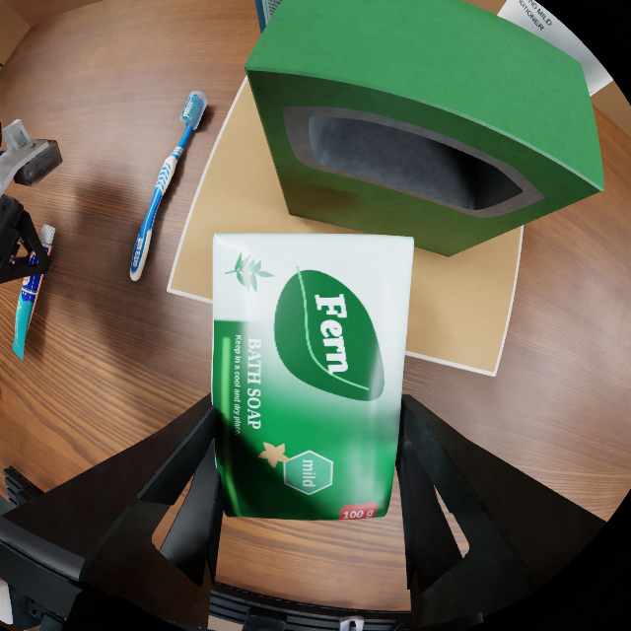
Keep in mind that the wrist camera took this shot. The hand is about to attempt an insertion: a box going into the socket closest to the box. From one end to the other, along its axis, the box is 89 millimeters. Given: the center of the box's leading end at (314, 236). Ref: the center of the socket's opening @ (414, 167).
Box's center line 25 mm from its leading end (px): (313, 321)
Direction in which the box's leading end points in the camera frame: [0.02, -1.00, -0.03]
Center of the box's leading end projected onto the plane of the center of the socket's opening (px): (330, 174)
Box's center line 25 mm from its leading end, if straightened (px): (294, 318)

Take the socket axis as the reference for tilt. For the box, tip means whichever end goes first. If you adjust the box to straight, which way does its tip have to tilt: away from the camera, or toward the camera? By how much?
Away from the camera, 2 degrees

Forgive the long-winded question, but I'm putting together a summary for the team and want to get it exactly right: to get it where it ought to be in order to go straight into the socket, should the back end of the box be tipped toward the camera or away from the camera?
Toward

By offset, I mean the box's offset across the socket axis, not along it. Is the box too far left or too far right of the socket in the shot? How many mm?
Left, 23 mm

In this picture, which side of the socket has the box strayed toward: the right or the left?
It has strayed toward the left.

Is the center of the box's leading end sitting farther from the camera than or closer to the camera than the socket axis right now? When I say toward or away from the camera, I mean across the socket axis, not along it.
Farther

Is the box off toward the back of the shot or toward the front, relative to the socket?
Toward the back

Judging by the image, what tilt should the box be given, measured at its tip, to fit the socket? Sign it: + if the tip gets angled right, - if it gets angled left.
13°

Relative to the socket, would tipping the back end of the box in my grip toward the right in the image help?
No

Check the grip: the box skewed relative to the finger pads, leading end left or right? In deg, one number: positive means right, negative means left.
0
